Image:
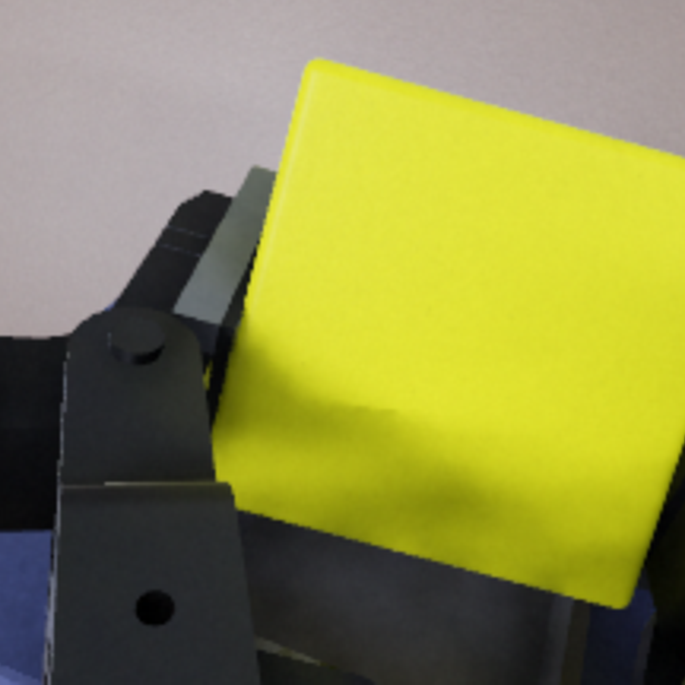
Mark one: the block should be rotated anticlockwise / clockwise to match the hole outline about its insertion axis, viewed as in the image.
clockwise
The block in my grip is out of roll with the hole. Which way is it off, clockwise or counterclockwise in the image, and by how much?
Counterclockwise, by 14°.
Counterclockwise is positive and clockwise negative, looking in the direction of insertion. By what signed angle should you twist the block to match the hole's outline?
-14°
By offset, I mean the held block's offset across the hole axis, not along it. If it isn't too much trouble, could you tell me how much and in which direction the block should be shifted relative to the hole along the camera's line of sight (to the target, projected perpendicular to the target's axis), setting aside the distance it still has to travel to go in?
5.4 mm away from the camera
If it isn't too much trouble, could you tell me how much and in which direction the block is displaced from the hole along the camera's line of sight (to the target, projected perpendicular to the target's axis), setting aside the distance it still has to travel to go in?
5.4 mm toward the camera
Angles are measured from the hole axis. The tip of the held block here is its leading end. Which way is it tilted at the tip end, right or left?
left
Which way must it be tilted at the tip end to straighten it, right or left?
right
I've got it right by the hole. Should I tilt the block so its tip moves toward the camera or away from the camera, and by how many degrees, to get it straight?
Tip away from the camera, 22°
